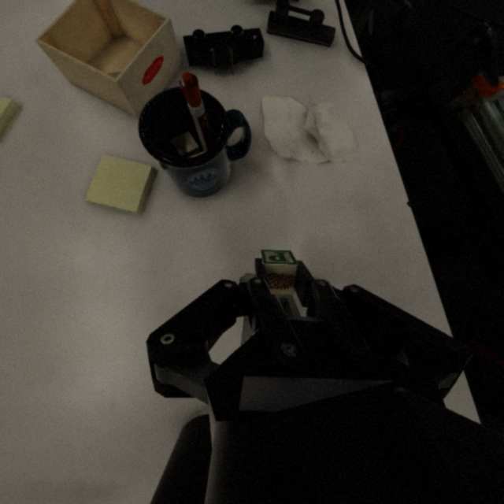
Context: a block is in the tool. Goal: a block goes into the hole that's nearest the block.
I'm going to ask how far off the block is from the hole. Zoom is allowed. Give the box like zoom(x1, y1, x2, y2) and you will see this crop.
zoom(220, 240, 330, 350)
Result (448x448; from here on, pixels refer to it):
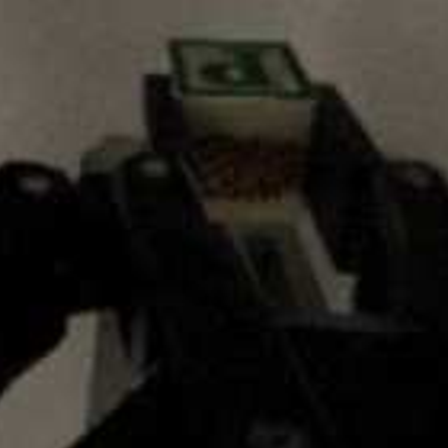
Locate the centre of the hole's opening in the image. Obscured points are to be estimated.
(215,268)
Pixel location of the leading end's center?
(224,185)
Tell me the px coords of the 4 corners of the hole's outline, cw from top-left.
(141,226), (273,236), (302,317), (146,307)
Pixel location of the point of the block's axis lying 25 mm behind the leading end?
(235,85)
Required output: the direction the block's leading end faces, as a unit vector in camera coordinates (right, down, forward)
[-0.05, 0.92, 0.39]
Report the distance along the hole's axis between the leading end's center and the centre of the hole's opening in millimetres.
20.9 mm
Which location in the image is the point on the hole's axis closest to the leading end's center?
(226,187)
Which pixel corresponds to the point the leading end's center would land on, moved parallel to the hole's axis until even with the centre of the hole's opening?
(213,266)
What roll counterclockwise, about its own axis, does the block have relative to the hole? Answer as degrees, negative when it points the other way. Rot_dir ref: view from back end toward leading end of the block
1
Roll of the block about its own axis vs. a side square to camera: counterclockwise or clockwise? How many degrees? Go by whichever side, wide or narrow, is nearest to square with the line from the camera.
counterclockwise, 11 deg
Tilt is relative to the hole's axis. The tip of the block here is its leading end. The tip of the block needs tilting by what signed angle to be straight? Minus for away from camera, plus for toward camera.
+6°
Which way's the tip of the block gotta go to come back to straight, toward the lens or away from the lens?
Toward
